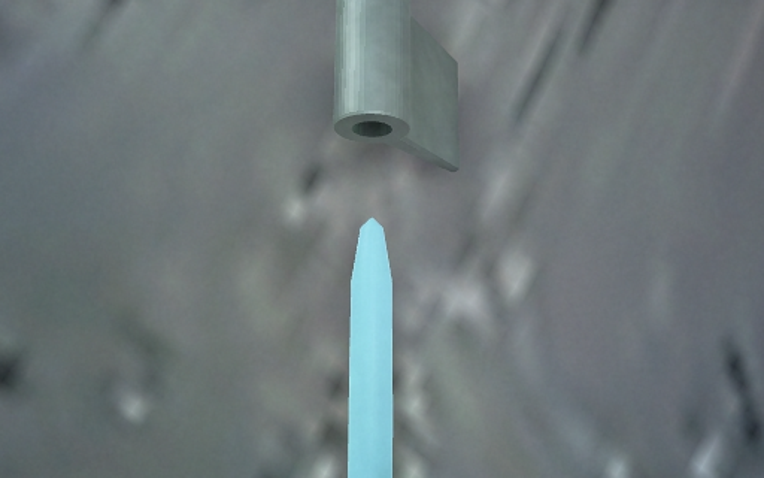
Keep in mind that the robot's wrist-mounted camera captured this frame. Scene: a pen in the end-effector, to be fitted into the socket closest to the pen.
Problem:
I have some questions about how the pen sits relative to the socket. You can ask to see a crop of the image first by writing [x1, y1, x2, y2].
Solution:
[220, 80, 530, 390]
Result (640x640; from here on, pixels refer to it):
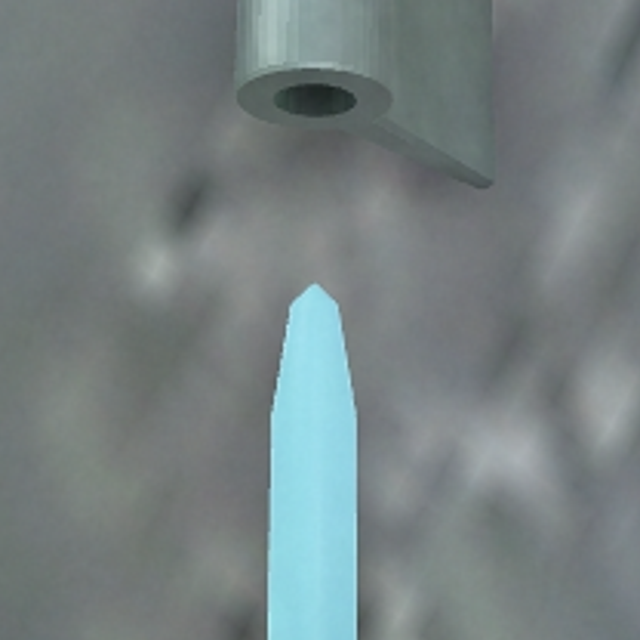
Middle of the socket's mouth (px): [314, 101]
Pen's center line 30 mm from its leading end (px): [312, 598]
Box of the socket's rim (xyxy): [272, 84, 356, 116]
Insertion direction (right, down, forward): [0.01, -0.99, 0.16]
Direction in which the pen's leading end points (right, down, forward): [0.01, -1.00, 0.07]
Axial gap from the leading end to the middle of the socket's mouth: 1.98 cm
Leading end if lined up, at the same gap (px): [312, 289]
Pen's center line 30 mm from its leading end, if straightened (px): [310, 603]
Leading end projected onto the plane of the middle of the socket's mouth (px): [317, 87]
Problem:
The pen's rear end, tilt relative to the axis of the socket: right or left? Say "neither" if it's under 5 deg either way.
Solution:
neither
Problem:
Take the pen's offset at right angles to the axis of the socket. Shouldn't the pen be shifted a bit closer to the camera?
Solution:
No
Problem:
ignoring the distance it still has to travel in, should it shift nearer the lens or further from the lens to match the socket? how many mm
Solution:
further from the lens, 3.6 mm
